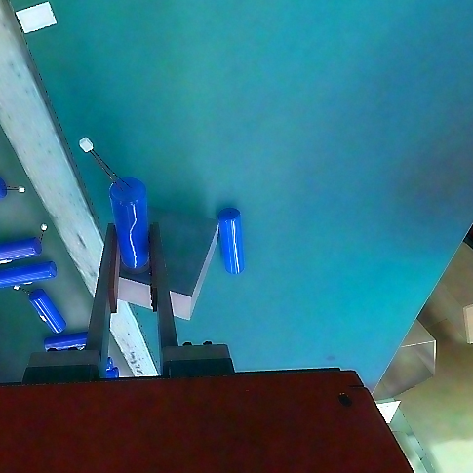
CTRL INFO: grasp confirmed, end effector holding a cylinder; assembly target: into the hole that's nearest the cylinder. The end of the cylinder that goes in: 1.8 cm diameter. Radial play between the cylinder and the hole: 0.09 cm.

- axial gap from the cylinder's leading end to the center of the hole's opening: 5 mm
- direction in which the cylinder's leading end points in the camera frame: [0.00, 0.53, 0.85]
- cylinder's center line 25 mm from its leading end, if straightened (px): [132, 228]
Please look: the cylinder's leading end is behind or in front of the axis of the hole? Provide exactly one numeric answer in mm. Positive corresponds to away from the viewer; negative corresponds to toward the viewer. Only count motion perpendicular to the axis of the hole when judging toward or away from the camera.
0
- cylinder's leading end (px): [135, 257]
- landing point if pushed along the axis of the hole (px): [135, 262]
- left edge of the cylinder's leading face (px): [121, 258]
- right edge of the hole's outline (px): [151, 261]
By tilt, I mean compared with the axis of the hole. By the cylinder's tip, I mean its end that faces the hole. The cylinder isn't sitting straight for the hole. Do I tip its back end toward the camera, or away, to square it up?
Away
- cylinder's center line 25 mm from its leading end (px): [132, 236]
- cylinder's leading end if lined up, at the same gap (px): [135, 257]
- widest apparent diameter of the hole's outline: 30 px
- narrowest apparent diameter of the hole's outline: 21 px
